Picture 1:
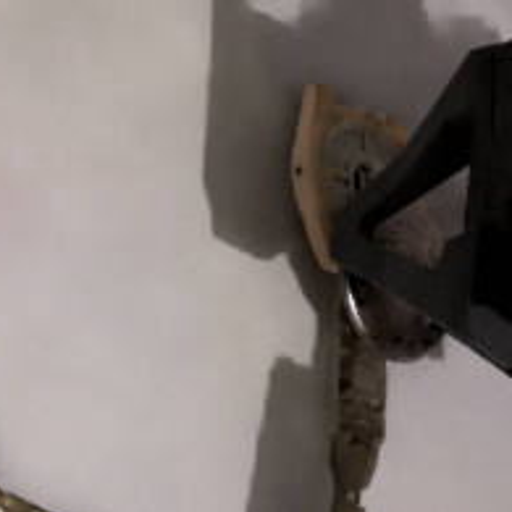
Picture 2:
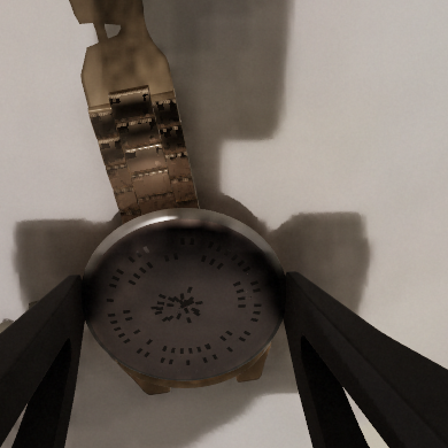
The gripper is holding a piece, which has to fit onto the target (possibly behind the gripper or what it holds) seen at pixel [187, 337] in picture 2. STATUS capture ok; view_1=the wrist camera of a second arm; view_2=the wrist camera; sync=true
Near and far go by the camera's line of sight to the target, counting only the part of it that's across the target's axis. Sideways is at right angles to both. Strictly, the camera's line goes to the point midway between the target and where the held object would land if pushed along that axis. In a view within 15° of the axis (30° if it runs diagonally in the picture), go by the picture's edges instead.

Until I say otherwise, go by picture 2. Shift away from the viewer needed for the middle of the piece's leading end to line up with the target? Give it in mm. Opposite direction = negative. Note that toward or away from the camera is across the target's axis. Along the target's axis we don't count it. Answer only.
28.0

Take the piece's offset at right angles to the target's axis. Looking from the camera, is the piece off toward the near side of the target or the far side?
Near side

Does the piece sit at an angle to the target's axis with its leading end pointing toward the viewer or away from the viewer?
away
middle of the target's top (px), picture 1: (377, 190)
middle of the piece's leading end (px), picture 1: (398, 272)
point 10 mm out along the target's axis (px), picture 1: (399, 184)
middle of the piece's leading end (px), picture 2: (183, 298)
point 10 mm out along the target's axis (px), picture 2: (190, 368)
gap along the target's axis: 9.9 mm
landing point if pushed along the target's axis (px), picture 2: (181, 269)
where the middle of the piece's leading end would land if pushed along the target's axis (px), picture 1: (376, 276)

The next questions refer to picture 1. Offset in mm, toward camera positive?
13.7 mm
